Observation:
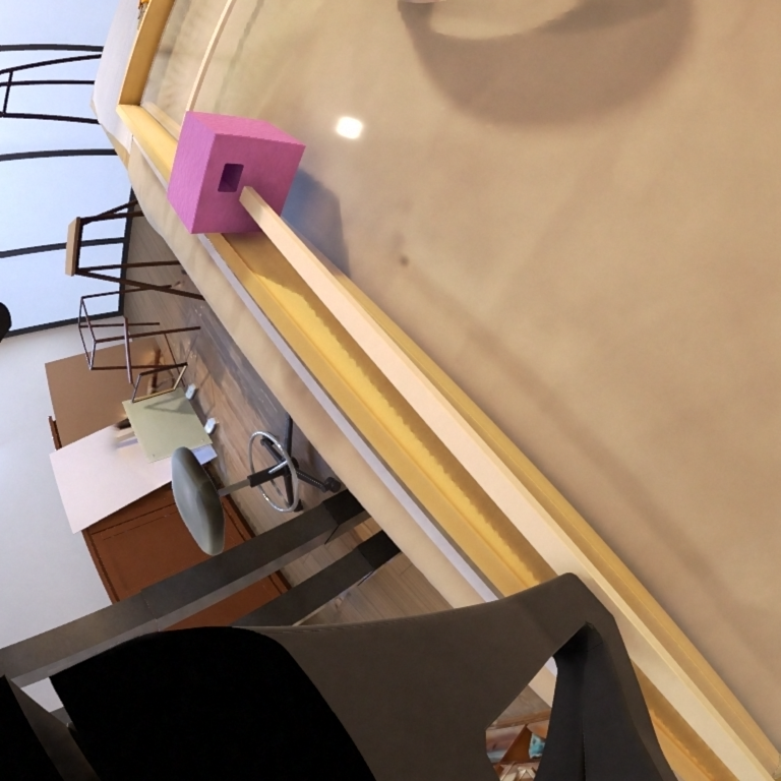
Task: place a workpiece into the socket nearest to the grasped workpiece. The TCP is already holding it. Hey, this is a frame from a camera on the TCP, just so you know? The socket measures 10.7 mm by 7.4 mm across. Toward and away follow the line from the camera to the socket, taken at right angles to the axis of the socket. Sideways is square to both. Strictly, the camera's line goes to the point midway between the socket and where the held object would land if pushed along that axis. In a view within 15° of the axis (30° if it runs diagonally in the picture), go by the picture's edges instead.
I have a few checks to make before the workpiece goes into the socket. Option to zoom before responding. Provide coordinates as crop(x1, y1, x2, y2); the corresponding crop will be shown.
crop(190, 130, 300, 240)
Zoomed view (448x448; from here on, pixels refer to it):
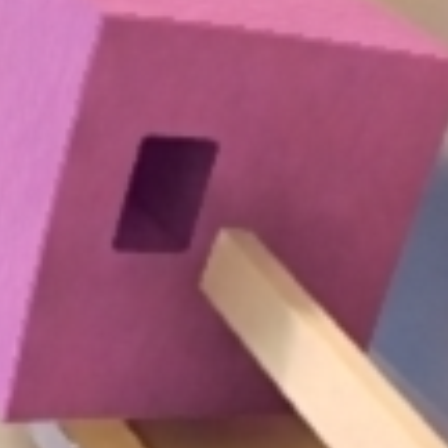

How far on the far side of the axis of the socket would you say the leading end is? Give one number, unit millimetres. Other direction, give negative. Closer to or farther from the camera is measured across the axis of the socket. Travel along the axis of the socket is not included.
+8.2

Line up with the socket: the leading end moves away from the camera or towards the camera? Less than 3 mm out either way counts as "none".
towards

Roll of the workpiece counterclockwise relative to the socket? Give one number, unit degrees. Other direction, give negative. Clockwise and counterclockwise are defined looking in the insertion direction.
-3

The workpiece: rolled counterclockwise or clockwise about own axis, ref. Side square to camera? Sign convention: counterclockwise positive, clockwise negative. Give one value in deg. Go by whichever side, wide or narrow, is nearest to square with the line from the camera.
+33

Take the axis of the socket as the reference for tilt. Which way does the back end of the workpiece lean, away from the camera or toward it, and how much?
Toward the camera, 3 degrees.

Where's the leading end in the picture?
[225, 259]

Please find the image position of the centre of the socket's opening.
[165, 195]

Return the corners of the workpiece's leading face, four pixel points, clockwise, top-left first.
[219, 226], [252, 230], [230, 292], [198, 288]

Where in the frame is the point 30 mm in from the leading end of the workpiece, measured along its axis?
[374, 414]

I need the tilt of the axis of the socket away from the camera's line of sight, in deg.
32°

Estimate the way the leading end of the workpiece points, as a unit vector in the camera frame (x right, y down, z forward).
[-0.60, -0.70, 0.39]

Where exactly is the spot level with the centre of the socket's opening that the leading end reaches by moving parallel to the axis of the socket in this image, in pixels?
[216, 251]

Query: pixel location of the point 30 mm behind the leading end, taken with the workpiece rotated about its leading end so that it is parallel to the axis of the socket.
[388, 420]
